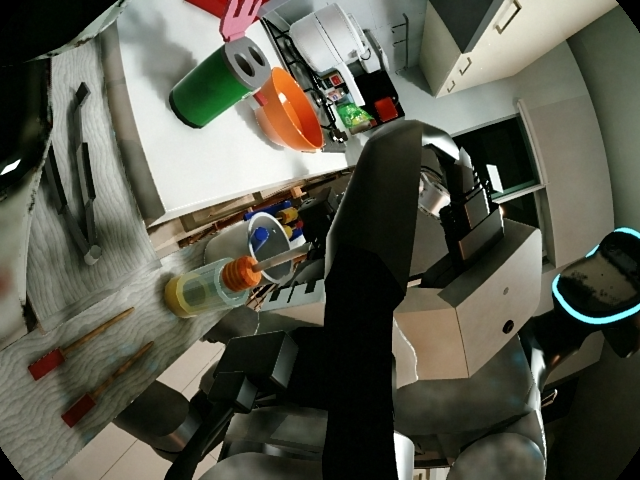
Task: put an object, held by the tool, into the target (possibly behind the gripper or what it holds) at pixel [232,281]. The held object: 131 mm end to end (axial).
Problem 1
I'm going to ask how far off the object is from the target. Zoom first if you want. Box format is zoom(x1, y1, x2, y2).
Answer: zoom(120, 150, 330, 360)
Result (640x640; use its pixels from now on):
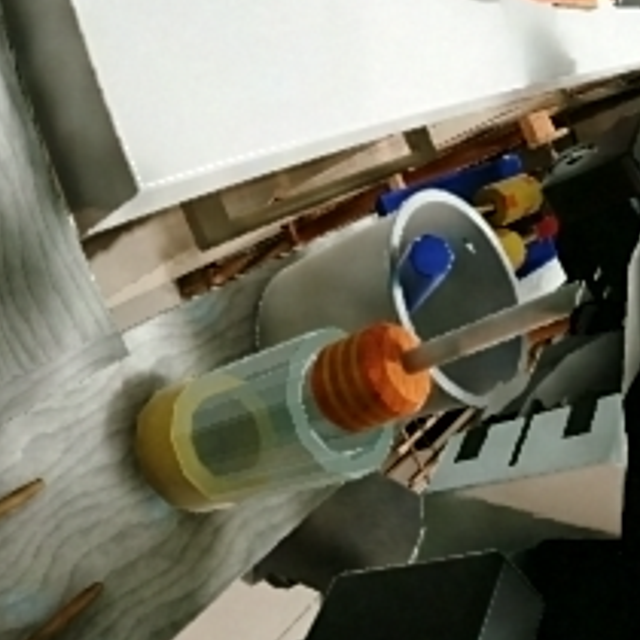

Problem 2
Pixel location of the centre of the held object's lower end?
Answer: (335, 391)

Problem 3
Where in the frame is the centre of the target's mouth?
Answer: (344, 401)

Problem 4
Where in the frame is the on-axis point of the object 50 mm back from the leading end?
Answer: (482, 333)

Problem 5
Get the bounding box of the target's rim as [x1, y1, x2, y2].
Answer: [302, 346, 382, 458]

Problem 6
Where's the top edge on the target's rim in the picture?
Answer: (327, 346)

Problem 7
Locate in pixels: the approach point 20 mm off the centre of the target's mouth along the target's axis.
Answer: (391, 387)

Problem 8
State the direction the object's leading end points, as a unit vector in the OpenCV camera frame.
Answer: [-0.89, 0.36, 0.28]

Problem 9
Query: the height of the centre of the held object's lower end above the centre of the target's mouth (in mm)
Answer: 11.9 mm

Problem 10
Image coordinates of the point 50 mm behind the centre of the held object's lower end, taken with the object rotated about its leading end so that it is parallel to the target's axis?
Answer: (475, 347)

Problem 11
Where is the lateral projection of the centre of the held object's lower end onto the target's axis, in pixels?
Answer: (371, 393)

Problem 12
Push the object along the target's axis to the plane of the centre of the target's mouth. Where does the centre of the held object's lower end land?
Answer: (308, 400)

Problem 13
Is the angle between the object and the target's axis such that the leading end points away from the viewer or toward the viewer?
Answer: toward

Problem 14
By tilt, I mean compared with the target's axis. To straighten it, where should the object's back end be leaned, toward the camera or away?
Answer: It should be leaned toward the camera.

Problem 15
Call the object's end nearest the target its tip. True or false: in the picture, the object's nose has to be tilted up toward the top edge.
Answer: True

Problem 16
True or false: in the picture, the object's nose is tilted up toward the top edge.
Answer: False

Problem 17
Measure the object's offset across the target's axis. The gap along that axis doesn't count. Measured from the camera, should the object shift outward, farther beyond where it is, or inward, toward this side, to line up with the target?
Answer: Outward

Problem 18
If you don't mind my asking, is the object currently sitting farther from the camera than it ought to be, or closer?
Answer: closer
